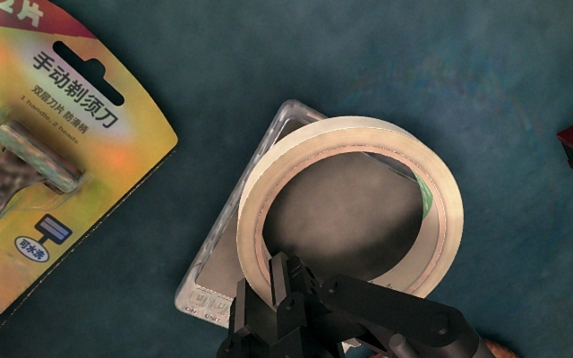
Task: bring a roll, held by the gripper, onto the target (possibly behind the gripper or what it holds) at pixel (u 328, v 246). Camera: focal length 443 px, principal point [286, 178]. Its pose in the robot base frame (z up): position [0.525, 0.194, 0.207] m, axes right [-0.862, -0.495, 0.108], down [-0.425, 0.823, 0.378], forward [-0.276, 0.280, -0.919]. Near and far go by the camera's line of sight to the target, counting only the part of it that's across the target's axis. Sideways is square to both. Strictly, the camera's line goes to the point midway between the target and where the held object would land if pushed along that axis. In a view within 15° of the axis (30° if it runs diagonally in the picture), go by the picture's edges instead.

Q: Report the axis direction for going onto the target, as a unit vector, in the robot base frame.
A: [0.00, 0.00, -1.00]
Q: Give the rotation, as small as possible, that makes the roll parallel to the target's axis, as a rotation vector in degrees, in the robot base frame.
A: [0, -3, 0]
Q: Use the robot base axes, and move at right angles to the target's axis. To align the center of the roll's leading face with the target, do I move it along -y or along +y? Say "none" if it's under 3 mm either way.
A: +y
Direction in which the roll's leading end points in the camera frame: [-0.07, -0.36, 0.93]
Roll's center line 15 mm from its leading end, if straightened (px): [350, 233]
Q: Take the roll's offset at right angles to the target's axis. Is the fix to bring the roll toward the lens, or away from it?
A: Away from the lens, 14.9 mm.
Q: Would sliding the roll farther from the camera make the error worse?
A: No
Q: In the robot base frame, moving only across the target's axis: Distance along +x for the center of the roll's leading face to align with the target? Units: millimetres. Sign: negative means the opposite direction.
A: -4.5
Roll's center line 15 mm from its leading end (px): [349, 232]
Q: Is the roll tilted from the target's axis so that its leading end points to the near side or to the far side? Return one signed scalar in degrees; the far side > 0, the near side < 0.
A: +2
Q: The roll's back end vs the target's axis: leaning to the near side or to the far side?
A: Near side
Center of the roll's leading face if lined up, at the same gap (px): [330, 252]
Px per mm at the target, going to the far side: 1.7
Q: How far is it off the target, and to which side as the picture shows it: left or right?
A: 11.9 mm to the right
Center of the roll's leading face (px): [342, 217]
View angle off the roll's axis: 28 degrees
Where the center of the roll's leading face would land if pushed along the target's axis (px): [340, 213]
